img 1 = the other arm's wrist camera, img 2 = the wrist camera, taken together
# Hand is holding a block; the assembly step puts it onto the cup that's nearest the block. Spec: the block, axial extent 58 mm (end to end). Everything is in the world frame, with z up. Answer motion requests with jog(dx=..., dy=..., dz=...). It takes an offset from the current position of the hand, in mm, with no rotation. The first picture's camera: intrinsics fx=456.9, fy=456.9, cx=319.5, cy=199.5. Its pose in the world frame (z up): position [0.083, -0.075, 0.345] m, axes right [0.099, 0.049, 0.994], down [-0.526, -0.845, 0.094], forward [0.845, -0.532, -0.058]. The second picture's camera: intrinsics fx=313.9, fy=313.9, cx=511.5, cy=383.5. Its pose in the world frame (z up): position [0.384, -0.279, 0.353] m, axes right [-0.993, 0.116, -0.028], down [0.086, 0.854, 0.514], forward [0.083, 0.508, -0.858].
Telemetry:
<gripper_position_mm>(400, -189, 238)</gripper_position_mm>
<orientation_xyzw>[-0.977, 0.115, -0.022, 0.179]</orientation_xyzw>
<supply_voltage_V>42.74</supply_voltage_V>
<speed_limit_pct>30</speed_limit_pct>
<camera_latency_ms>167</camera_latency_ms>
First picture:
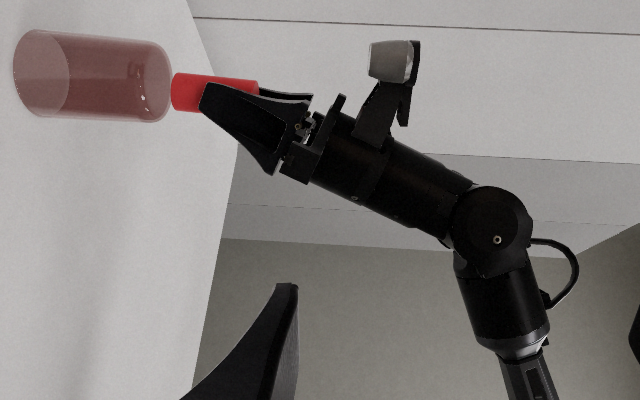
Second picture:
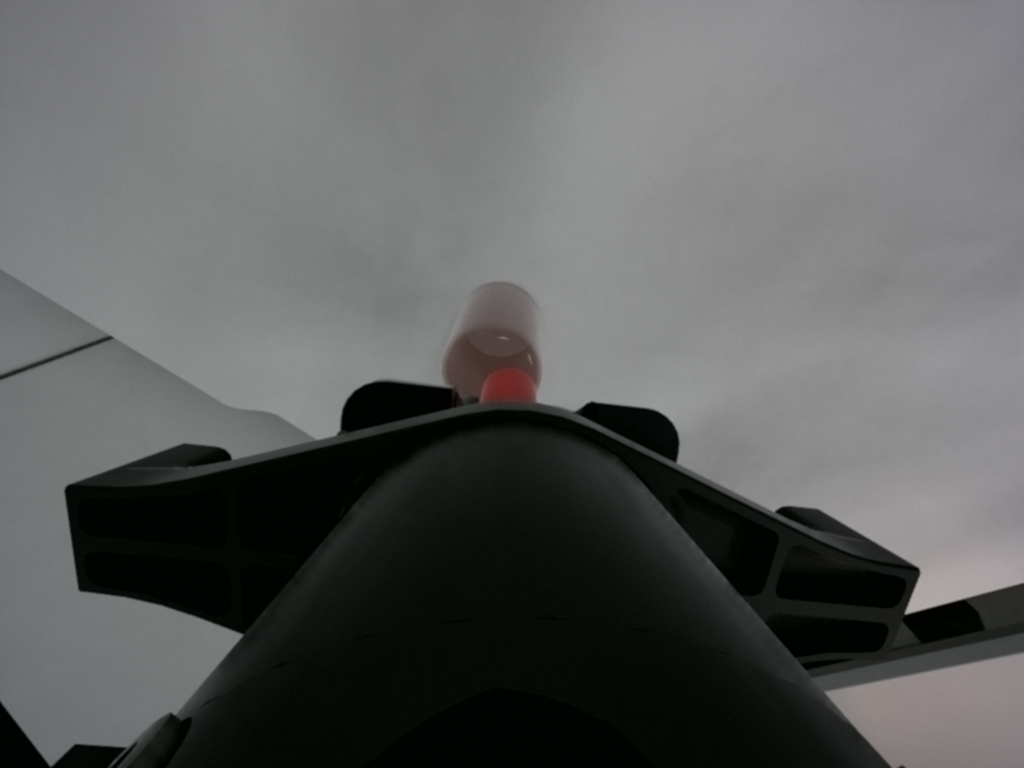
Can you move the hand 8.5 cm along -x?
jog(dx=-85, dy=0, dz=0)

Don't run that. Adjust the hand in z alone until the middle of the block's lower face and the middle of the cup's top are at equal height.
jog(dx=0, dy=0, dz=-18)
